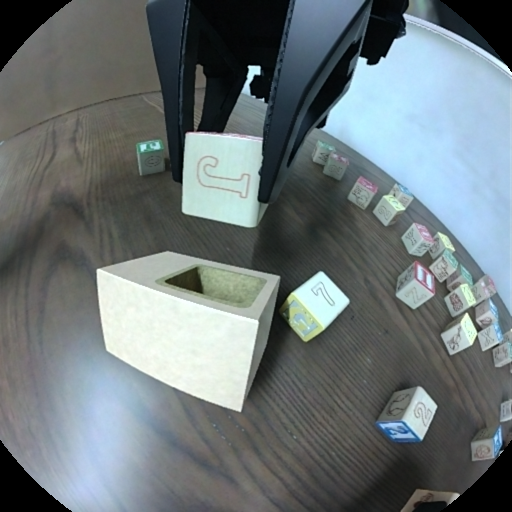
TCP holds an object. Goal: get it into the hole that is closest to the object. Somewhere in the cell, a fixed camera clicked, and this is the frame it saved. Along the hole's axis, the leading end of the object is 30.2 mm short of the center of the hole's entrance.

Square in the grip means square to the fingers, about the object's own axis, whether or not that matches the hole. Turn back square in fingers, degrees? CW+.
+6°

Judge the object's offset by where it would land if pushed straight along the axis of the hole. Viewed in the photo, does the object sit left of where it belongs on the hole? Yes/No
No

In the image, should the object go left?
Yes

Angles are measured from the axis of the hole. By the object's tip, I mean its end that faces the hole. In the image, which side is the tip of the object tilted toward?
Right

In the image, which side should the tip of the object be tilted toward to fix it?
Left

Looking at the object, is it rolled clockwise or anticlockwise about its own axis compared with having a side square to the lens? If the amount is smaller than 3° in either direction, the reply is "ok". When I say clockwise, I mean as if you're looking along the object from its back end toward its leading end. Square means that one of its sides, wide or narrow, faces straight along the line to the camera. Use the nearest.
Clockwise

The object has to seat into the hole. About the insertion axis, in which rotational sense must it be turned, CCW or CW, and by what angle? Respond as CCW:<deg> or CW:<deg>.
CW:5

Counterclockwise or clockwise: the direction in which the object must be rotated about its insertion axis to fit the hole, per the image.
clockwise

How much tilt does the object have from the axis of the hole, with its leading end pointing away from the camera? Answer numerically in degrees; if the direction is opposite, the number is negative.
21

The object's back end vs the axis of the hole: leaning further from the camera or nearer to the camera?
Nearer

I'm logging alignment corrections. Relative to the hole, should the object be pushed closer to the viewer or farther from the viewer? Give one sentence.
It should be pushed closer to the viewer.

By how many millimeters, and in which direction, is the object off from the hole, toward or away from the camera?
6.7 mm away from the camera

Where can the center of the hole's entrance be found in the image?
[216, 281]

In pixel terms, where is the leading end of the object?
[228, 207]

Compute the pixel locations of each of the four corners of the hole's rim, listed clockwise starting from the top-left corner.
[160, 281], [199, 265], [261, 279], [242, 304]

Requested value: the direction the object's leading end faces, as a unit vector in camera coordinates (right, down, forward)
[-0.15, 0.83, 0.54]

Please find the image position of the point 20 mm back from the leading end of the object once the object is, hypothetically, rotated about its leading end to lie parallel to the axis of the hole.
[236, 161]

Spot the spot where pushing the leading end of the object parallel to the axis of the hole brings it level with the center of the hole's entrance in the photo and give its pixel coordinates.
[219, 276]

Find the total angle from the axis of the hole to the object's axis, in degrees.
22
